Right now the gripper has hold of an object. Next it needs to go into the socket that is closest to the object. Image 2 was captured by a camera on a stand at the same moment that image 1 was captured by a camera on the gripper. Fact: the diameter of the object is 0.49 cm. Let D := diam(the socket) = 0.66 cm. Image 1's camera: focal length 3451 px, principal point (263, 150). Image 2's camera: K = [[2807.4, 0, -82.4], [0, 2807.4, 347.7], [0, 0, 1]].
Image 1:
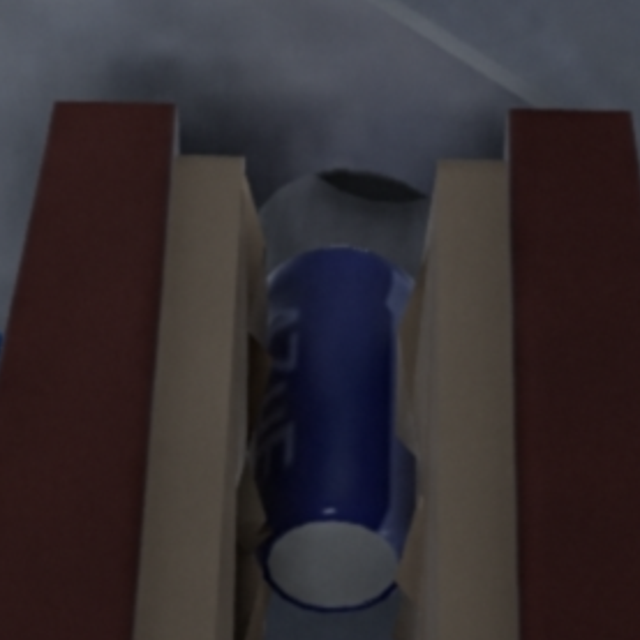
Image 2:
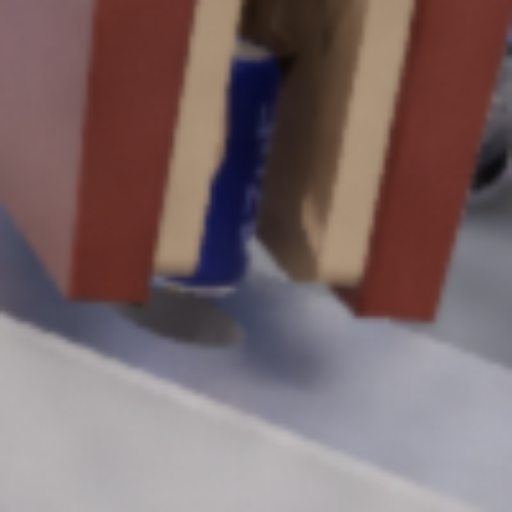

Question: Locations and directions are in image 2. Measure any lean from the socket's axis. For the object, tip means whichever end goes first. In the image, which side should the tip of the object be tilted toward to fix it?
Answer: Left
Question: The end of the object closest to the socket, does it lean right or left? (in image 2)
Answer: It leans right.
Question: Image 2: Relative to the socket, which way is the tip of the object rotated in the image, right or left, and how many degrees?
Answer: Right, 8 degrees
